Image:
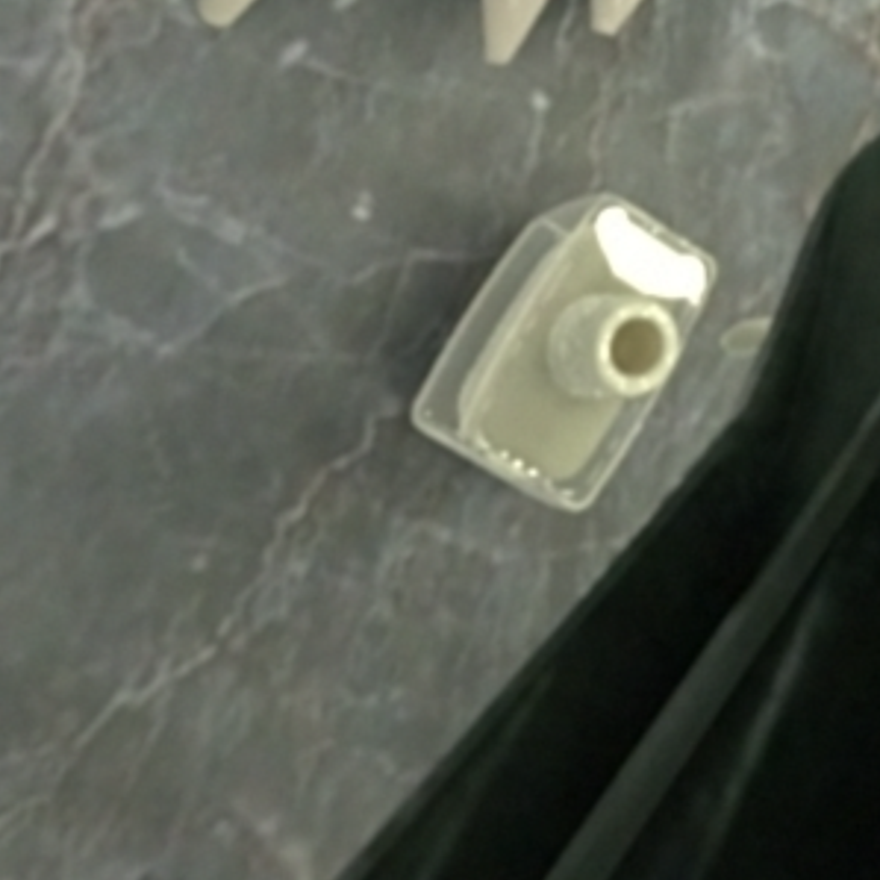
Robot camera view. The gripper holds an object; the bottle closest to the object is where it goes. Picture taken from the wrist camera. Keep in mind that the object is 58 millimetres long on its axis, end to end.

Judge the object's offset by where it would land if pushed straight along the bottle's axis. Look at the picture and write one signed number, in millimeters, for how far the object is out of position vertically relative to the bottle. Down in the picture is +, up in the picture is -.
-1 mm
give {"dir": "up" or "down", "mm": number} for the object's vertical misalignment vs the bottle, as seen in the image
{"dir": "up", "mm": 1}
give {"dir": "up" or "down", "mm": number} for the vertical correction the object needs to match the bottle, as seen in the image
{"dir": "down", "mm": 1}
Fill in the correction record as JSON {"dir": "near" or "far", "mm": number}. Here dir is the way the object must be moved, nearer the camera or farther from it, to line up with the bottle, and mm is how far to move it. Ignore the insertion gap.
{"dir": "near", "mm": 2}
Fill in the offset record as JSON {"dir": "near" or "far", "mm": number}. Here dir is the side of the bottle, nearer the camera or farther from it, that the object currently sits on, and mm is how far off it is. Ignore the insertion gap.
{"dir": "far", "mm": 2}
